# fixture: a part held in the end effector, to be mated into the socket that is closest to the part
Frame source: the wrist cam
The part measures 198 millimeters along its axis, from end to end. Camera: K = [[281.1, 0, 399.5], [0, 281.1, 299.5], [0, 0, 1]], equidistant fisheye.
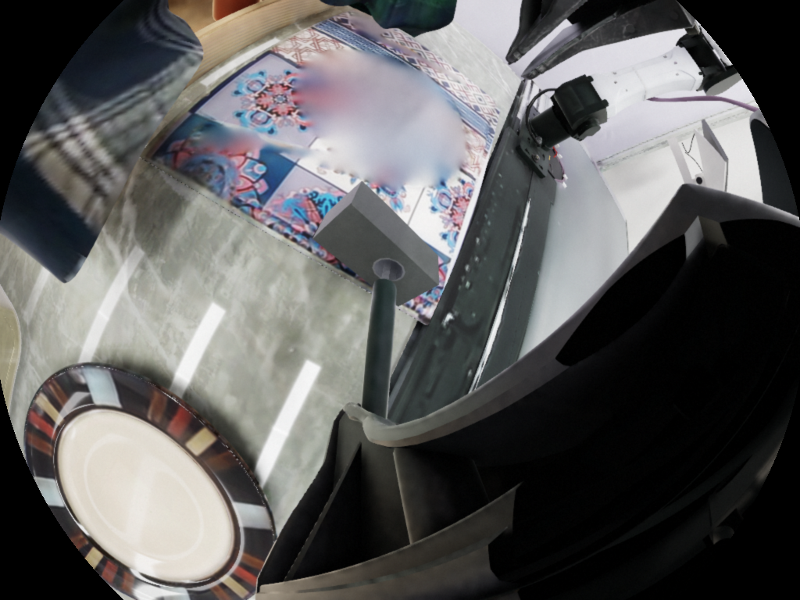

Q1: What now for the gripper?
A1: Swing the part's rear end 2.3° left and 7.7° farther from the camera, pivoting on its leading end. Then push it straight in.
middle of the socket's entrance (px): (388, 270)
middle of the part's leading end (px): (385, 283)
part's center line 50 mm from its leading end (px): (379, 354)
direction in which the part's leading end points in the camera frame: [0.02, -0.65, 0.76]
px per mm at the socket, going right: 1.7
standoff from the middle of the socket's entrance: 12.2 mm
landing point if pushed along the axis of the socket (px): (387, 269)
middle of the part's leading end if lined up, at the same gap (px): (386, 284)
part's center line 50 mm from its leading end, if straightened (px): (373, 362)
